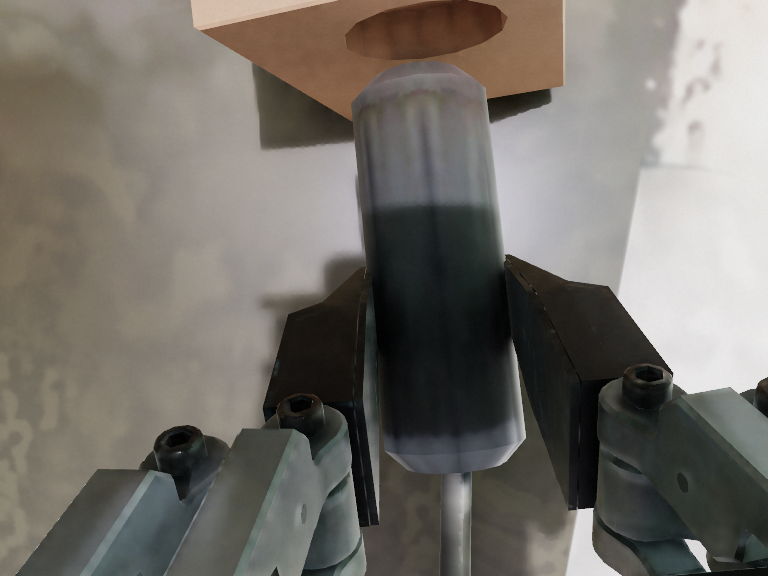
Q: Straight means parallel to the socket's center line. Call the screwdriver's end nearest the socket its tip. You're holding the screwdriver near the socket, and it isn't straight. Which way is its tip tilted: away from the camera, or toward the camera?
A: away
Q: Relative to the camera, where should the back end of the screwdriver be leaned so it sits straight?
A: Away from the camera
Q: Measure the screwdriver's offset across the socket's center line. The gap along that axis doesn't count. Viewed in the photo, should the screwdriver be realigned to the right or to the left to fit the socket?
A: Right
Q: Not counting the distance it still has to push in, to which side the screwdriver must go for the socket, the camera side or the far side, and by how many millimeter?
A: To the camera side, 5.1 mm.
